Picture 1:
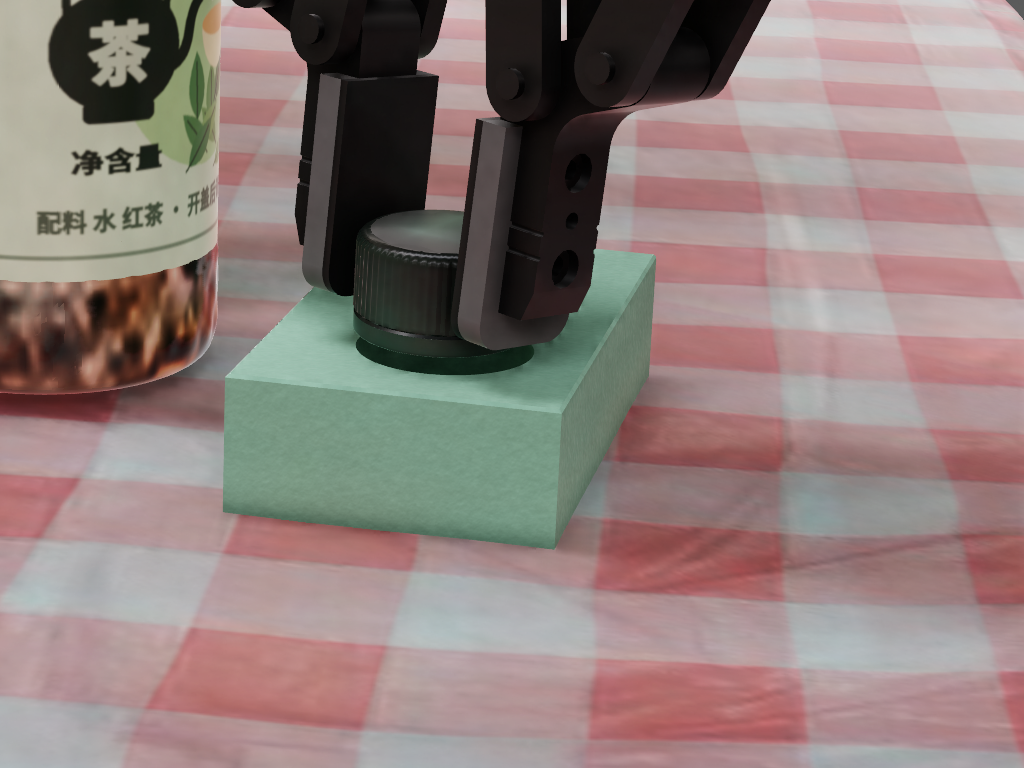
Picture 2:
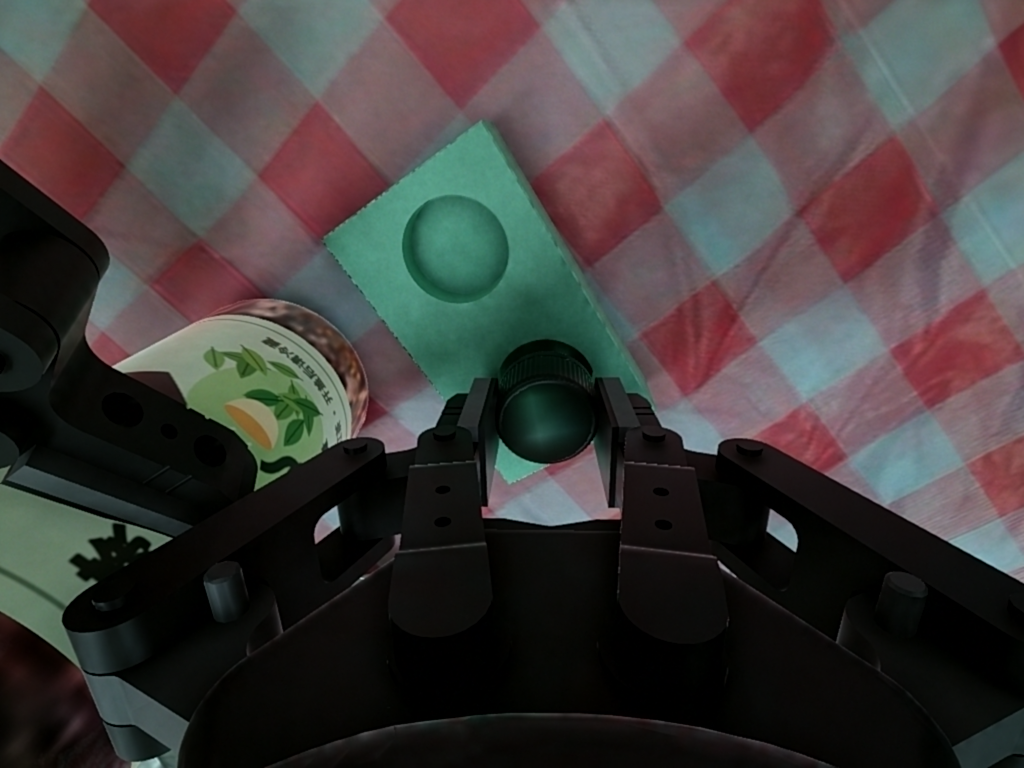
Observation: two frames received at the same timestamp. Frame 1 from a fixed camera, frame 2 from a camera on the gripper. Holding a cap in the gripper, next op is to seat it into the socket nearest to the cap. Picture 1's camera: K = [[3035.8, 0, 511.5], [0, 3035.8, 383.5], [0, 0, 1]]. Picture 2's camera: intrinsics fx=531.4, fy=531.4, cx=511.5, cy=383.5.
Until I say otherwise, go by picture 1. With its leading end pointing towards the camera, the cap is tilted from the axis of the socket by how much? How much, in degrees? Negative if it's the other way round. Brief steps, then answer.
Leading end at (440, 329)
10 mm back along its center line: (442, 273)
If it were straight, that would be at (442, 273)
The difference has a component of 0.4 px nearer to the camera
At about 1.63 px/mm, that's 0.4 / 1.63 = 0.2 mm
Its rear end leans asin(0.2 / 10) = 1° that way, so its leading end points further from the camera
Final answer: -1

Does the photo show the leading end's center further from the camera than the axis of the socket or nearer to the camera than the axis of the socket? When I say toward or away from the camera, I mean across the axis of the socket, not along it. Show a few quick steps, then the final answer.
Picture 1: leading end at (440, 329), socket at (445, 347)
Picture 2: leading end at (546, 394), socket at (545, 385)
Let g be the gap along the axis, d the offset away from picture 1's camera, and s the offset to the right in picture 1
s ≈ -1.0 mm
In picture 1 it looks 3.0 mm out along the axis: 0.95 g + 0.3 d = 3.0
In picture 2 it looks 3.1 mm out along the axis: 0.43 g - 0.63 d - 0.64 s = 3.1
Solving: g = 3.6 mm, d = -1.4 mm
Final answer: nearer

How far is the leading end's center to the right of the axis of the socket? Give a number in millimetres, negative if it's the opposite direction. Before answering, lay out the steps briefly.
Leading end at (440, 329), socket at (445, 347)
Gap along the axis ≈ 3.6 mm
Pushed straight in, it lands at (439, 349)
Its miss has a component of 5.6 px to the left
Scale that way ≈ 5.86 px/mm
Offset = 5.6 / 5.86 = 1.0 mm
Final answer: -1.0
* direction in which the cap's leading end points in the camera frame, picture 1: [-0.05, 0.94, 0.33]
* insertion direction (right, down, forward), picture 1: [-0.05, 0.95, 0.31]
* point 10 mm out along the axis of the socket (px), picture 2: (545, 399)
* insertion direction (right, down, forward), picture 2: [0.07, -0.43, 0.90]
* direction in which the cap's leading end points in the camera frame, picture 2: [0.05, -0.45, 0.89]
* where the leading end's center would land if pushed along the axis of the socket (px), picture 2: (546, 389)
